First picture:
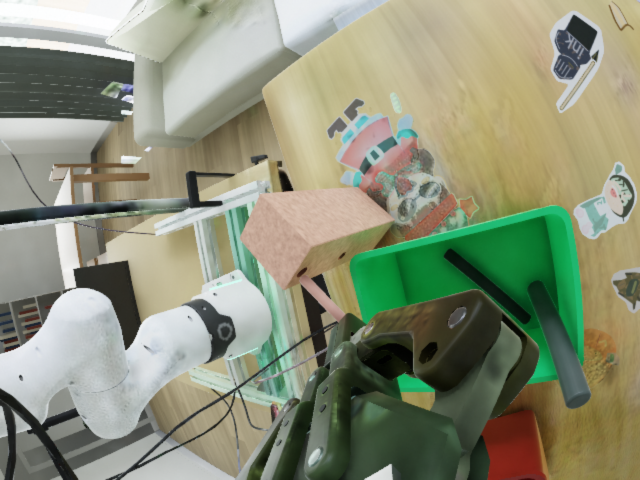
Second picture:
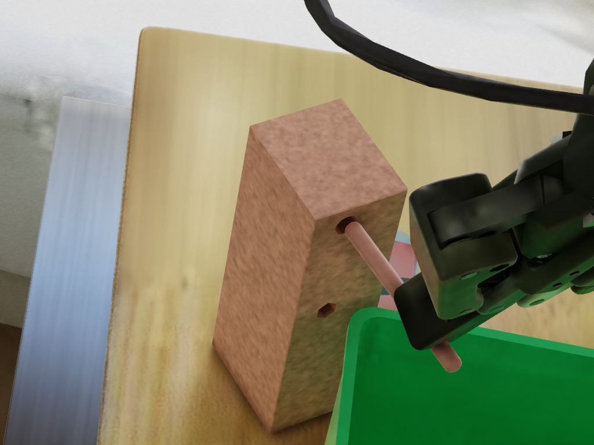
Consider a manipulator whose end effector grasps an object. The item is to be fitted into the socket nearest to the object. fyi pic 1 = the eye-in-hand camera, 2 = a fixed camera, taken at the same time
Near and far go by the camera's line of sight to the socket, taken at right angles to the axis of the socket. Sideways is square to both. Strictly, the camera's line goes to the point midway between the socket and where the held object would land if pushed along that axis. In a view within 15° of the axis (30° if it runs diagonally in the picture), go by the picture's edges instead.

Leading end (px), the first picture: x=301, y=277
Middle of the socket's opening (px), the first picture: x=301, y=272
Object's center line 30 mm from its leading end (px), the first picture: x=337, y=314
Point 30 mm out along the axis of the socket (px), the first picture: x=336, y=309
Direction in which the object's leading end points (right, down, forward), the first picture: [-0.68, -0.65, 0.35]
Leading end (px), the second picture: x=350, y=225
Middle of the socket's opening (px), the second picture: x=346, y=225
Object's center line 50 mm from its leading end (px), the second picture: x=430, y=333
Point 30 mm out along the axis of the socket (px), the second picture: x=391, y=289
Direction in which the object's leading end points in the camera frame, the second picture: [-0.50, -0.69, 0.52]
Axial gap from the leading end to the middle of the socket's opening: 2.6 mm
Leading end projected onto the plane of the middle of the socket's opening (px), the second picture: x=346, y=220
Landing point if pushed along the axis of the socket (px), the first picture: x=298, y=273
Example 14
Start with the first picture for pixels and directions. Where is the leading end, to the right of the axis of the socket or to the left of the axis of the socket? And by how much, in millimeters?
Left, 1.9 mm
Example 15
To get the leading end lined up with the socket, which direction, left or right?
Right
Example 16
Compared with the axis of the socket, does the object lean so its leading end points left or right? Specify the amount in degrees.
Left, 1°
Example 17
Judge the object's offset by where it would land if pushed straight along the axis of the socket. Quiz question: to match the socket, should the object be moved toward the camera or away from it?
Away from it
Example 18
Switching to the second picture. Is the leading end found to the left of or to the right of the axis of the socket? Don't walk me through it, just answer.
Right
